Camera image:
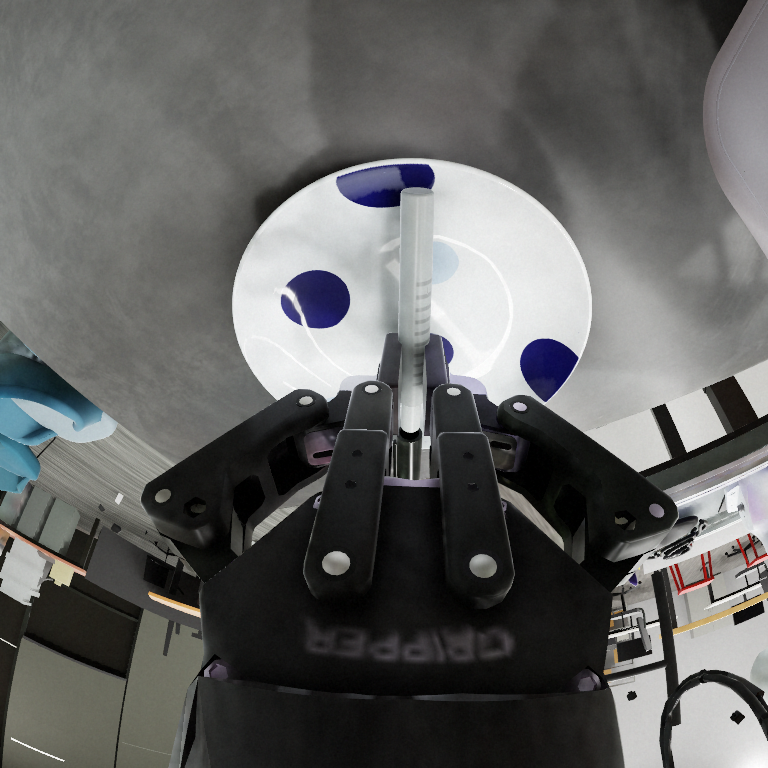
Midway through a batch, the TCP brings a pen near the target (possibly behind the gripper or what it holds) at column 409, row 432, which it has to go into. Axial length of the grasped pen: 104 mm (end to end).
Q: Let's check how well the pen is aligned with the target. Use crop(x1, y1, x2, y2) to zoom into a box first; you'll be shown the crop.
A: crop(360, 360, 460, 460)
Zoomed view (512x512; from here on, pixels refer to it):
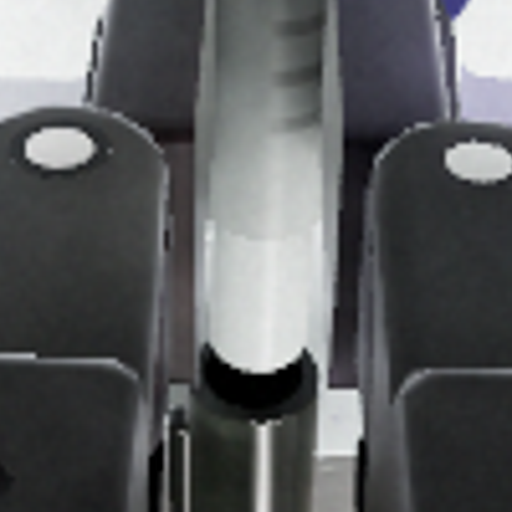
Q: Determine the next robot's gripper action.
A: Tilt the pen's tail end 5.4° to the far side, pivoting on its leading end. Then slide it straight in.
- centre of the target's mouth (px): (253,373)
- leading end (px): (257,334)
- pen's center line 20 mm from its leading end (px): (265,174)
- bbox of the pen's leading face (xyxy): [209, 298, 306, 371]
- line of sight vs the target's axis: 45.3°
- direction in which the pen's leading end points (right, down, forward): [0.02, 0.73, 0.68]
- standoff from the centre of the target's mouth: 5.0 mm
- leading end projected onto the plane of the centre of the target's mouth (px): (256,374)
